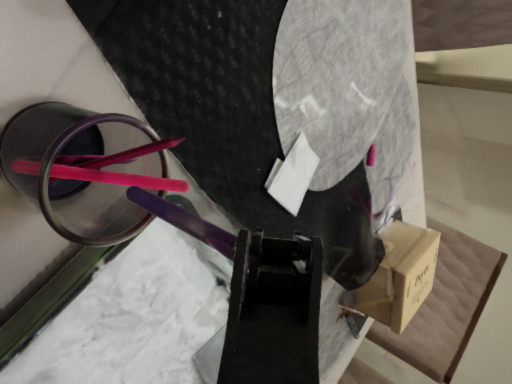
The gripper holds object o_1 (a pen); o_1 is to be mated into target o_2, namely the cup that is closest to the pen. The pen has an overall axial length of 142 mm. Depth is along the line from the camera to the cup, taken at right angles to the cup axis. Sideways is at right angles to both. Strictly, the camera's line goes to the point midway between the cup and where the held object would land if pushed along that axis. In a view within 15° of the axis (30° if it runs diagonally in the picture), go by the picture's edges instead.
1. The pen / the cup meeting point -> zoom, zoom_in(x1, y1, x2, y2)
zoom_in(0, 70, 210, 280)
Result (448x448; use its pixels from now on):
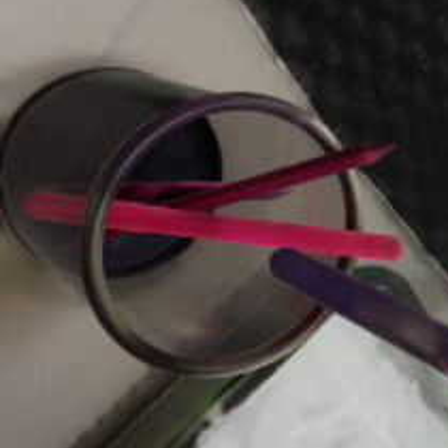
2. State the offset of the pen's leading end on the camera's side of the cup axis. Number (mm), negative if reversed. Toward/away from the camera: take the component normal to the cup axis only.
-8
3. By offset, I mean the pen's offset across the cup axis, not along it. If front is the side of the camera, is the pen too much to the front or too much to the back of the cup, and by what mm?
Too much to the back, 8 mm.
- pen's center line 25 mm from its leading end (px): (325, 285)
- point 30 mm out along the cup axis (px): (295, 269)
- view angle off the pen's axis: 35°
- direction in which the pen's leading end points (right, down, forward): [-0.72, -0.28, 0.63]
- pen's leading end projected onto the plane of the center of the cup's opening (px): (262, 251)
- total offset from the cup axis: 8 mm
